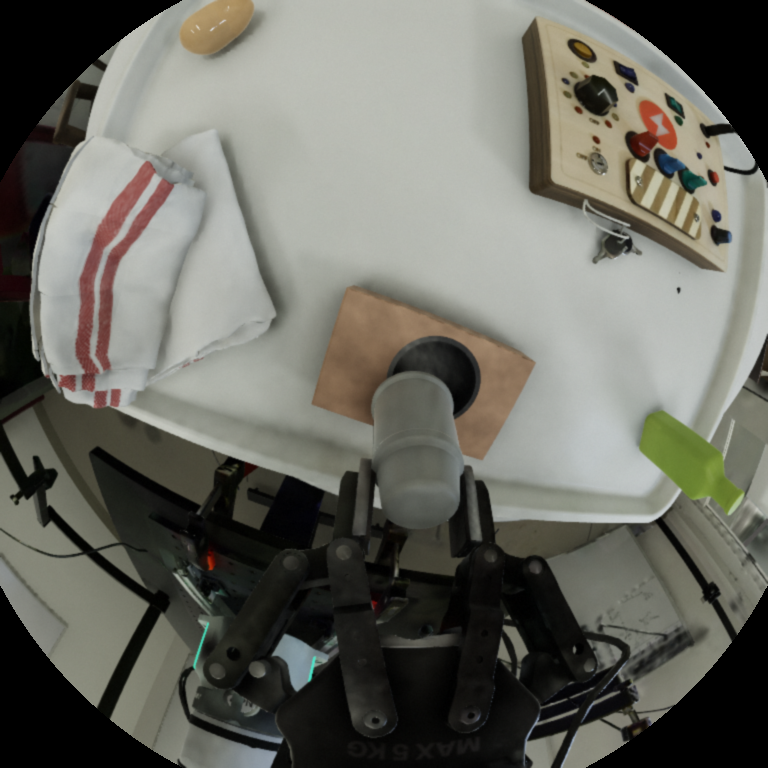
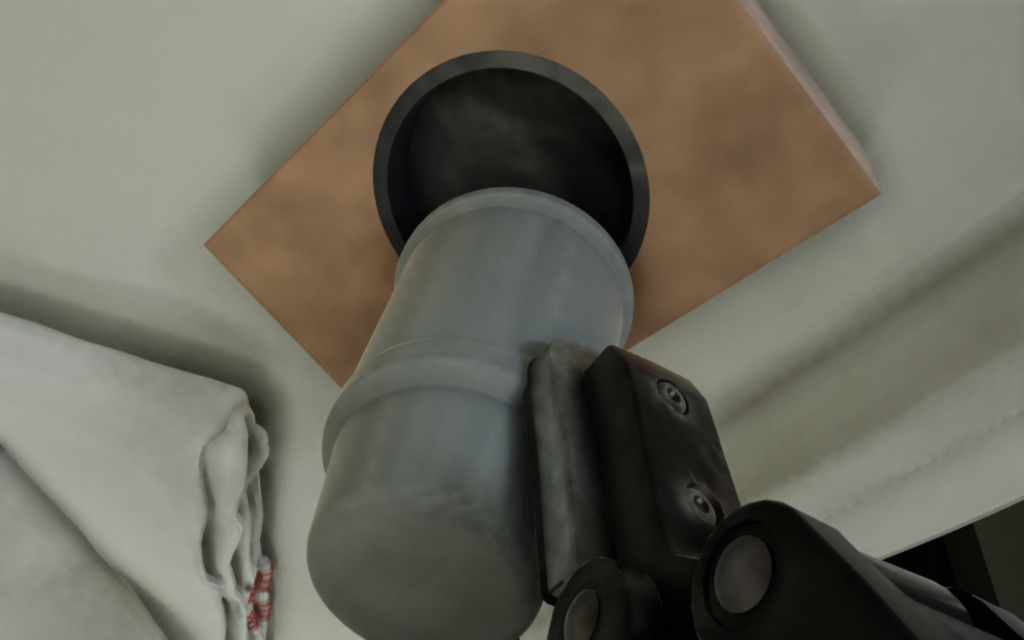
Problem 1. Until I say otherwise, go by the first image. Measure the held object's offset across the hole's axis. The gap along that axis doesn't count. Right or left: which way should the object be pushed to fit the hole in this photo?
It should be pushed to the right.
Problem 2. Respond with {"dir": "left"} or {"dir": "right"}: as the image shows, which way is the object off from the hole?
{"dir": "left"}
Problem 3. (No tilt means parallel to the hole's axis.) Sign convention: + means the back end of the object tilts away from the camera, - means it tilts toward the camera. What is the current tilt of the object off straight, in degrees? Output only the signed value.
+7
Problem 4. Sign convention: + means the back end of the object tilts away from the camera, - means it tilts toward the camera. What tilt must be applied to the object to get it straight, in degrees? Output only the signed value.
-7
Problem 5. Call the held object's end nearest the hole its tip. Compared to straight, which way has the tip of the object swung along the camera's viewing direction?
Toward the camera
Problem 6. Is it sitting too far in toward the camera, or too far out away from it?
Too far out away from it
